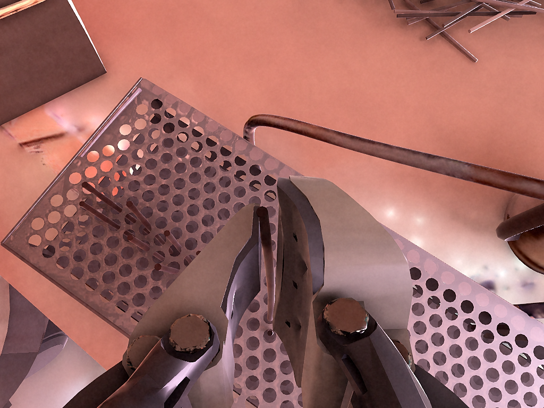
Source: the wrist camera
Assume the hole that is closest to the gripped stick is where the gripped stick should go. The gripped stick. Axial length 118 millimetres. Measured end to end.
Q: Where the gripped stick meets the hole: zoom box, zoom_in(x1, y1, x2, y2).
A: zoom_in(220, 270, 320, 370)
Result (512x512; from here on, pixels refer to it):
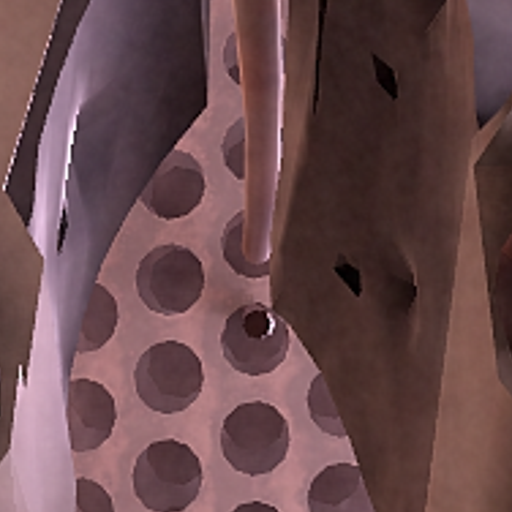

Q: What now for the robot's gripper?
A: Swing the gripped stick's top 12° down in the image, pivoting on its lower end. Then slide it straight in.

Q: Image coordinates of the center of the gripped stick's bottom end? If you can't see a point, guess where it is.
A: (256, 250)

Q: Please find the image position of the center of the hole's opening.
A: (255, 242)

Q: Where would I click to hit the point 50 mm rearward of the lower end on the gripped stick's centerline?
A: (245, 97)

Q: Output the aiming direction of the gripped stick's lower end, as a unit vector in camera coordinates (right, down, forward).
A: [0.01, 0.47, 0.88]

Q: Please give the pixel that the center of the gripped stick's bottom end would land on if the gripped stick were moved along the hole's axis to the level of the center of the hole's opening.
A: (255, 256)

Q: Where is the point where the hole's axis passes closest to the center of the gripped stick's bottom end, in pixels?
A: (257, 233)

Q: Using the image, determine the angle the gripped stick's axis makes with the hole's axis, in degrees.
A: 12°
